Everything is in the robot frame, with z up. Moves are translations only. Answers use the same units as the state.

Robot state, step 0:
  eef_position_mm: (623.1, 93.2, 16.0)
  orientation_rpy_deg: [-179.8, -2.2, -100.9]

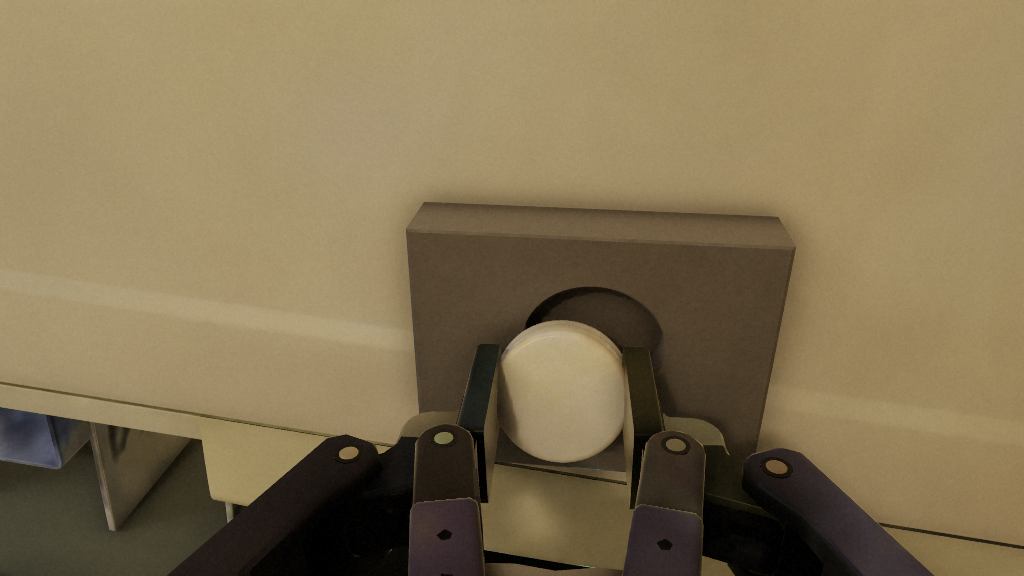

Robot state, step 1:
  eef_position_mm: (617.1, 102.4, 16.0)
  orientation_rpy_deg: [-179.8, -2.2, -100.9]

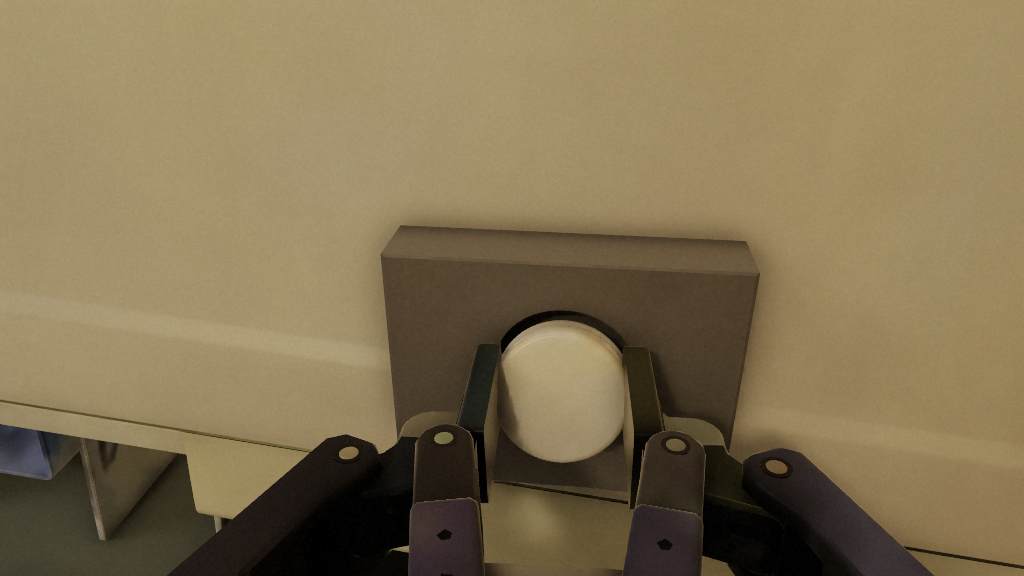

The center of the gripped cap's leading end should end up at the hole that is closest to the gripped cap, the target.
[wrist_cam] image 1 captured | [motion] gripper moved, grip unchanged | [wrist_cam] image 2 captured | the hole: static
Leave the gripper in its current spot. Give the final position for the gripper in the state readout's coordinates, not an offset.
(617.1, 102.4, 16.0)

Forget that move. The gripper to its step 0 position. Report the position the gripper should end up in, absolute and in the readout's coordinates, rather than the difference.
(623.1, 93.2, 16.0)
